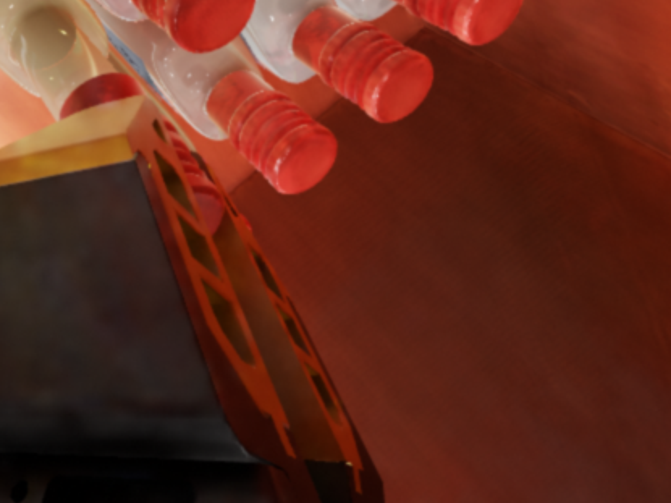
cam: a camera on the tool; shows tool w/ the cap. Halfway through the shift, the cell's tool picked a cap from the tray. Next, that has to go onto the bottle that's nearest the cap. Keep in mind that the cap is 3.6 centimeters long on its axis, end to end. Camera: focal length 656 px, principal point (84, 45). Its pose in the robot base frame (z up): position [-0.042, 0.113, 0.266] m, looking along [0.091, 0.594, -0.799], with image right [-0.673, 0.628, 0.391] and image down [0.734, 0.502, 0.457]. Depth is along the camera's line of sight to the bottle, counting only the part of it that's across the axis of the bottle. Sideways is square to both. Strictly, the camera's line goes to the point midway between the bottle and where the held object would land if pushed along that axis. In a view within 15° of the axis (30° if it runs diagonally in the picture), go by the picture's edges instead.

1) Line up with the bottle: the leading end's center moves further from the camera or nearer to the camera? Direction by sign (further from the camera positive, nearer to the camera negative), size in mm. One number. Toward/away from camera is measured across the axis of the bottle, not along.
-0.7

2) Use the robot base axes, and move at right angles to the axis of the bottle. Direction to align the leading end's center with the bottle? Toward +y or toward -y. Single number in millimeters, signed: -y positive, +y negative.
0.9

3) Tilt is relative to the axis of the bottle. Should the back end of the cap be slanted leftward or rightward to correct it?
It should be slanted rightward.

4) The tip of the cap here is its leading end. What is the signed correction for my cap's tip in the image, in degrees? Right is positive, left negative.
-5°

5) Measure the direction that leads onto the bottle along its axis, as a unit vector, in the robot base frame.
[0.00, 0.00, -1.00]

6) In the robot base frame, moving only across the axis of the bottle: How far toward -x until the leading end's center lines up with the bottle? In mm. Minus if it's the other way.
-0.8

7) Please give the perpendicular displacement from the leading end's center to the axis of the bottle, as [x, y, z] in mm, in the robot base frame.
[0.8, -0.9, 0.0]

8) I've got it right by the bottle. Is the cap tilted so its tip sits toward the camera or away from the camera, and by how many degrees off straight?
Tip toward the camera, 5°
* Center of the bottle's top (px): (89, 99)
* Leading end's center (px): (101, 107)
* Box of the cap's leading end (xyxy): [58, 71, 142, 142]
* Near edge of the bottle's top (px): (70, 74)
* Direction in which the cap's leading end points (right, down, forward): [-0.35, -0.56, 0.75]
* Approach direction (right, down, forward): [-0.39, -0.46, 0.80]
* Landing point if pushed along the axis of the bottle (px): (94, 98)
